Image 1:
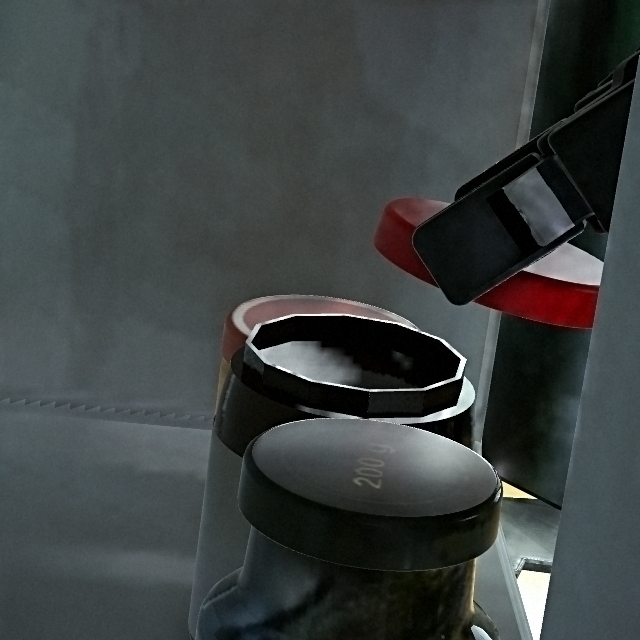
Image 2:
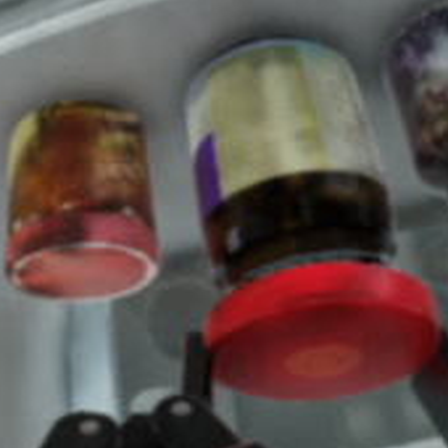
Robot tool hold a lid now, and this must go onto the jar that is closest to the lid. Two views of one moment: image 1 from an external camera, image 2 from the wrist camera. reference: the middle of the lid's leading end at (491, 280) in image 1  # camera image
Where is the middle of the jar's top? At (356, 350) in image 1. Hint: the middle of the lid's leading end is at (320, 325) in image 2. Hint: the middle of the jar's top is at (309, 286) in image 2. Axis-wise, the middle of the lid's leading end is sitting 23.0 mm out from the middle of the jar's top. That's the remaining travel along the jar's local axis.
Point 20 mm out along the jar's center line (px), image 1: (366, 277)
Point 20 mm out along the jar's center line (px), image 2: (320, 343)
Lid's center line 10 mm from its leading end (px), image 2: (323, 358)
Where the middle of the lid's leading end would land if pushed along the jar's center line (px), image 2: (305, 249)
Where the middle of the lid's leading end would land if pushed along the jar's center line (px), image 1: (478, 364)
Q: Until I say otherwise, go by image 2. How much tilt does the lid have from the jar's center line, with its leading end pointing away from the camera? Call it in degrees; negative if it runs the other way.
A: +10.7
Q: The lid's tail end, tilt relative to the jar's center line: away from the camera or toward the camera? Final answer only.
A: Toward
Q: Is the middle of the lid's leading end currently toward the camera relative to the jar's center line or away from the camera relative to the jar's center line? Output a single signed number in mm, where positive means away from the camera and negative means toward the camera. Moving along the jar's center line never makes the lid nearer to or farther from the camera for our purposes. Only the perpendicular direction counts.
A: -31.7
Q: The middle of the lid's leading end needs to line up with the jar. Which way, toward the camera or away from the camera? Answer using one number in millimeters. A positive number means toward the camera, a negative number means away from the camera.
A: -31.7
